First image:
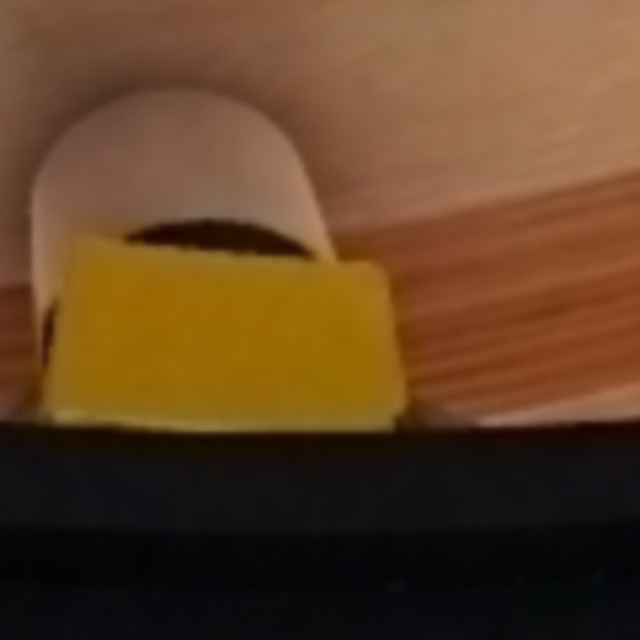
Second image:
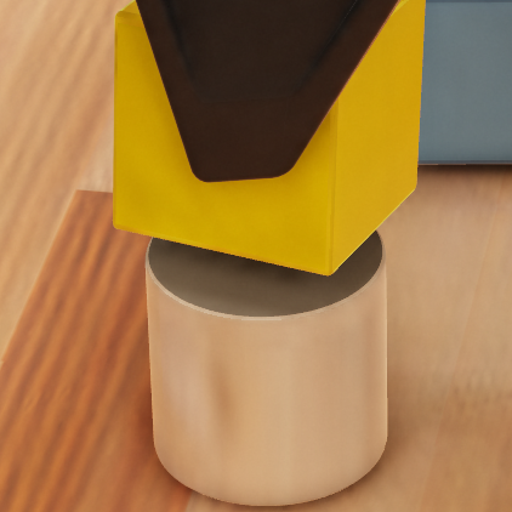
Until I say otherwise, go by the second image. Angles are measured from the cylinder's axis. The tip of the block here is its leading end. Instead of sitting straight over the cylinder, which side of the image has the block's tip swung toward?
Left
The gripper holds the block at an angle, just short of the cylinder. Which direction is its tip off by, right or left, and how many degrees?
Left, 2.9 degrees
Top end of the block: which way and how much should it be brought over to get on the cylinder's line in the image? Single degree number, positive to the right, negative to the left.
-2.9°
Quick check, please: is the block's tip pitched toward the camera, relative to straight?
Yes
